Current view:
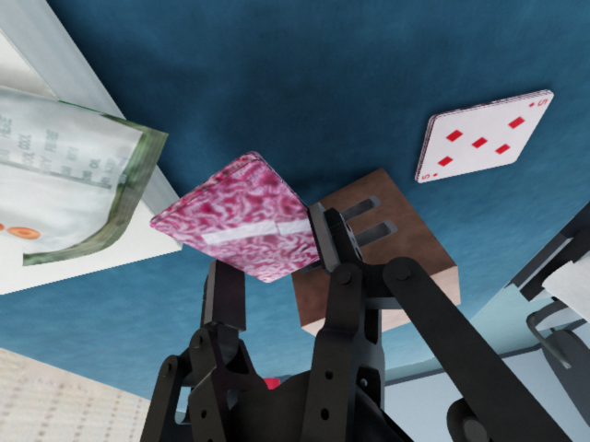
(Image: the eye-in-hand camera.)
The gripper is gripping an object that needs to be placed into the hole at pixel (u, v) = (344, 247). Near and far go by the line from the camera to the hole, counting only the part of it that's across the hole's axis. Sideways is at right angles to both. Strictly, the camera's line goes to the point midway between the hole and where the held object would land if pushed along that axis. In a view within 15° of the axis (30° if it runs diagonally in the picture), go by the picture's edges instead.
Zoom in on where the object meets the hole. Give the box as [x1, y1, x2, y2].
[140, 50, 470, 380]
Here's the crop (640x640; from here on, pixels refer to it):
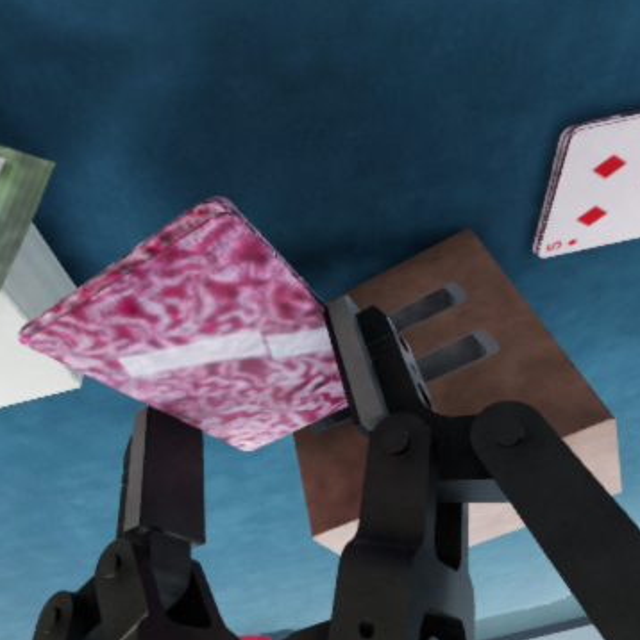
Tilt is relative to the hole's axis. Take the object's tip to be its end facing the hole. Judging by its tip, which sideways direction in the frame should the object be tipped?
Left
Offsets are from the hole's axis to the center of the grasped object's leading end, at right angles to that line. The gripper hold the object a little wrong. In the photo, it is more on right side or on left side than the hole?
Left side
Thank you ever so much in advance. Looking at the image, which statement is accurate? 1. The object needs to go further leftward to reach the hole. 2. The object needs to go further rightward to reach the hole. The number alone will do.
2
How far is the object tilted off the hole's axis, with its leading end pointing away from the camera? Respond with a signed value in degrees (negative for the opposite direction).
5
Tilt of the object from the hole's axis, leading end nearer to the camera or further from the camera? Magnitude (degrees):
Further, 5°
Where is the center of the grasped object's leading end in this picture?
(315, 413)
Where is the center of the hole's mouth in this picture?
(396, 382)
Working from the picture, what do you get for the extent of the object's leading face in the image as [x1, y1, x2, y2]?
[249, 370, 391, 452]
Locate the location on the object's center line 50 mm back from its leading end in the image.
(224, 350)
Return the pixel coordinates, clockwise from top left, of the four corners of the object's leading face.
(249, 437), (385, 370), (391, 385), (251, 452)
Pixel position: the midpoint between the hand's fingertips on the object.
(255, 378)
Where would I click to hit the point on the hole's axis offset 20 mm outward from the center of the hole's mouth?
(375, 352)
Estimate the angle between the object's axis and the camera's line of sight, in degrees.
36°
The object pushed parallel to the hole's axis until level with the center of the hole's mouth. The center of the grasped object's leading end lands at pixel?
(333, 430)
